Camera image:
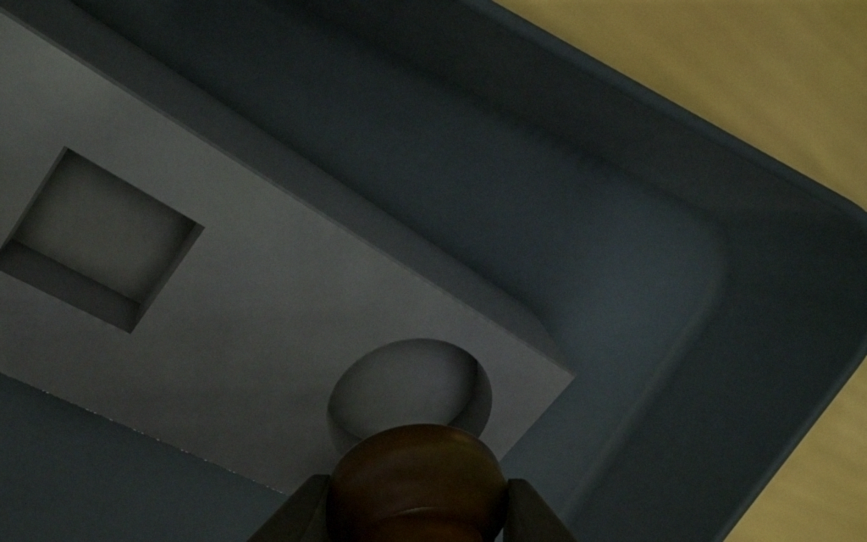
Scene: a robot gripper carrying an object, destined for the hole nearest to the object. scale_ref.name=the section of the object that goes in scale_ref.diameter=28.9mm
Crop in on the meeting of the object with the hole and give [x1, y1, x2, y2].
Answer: [270, 212, 600, 542]
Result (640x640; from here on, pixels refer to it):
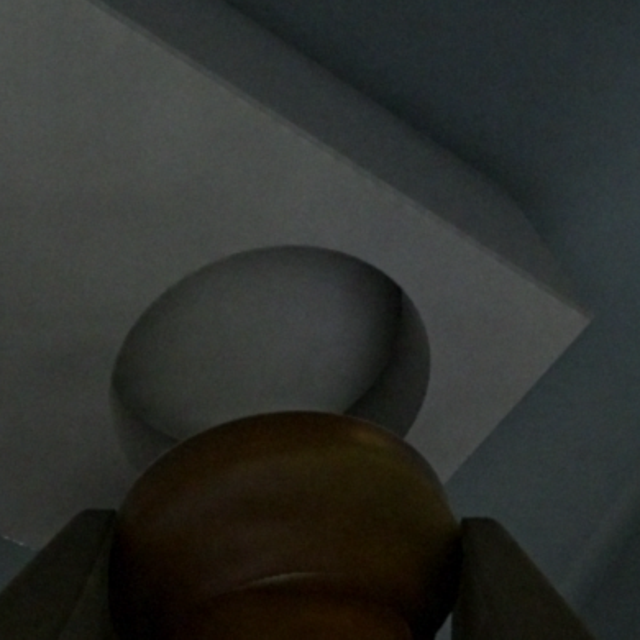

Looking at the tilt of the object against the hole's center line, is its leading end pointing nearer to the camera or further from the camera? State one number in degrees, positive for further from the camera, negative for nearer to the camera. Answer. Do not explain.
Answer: -6

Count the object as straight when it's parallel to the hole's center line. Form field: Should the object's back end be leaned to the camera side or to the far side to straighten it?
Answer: The back end should be leaned 6° to the camera side.

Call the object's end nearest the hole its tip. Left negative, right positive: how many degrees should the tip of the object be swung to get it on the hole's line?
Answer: -6°

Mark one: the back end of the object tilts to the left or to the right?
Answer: left
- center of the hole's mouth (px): (273, 386)
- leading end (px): (280, 527)
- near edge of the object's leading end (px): (243, 410)
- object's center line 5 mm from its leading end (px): (286, 576)
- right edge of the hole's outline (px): (428, 339)
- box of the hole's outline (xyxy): [108, 244, 429, 515]
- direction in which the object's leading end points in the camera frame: [-0.12, -0.55, 0.83]
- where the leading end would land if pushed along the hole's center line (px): (243, 391)
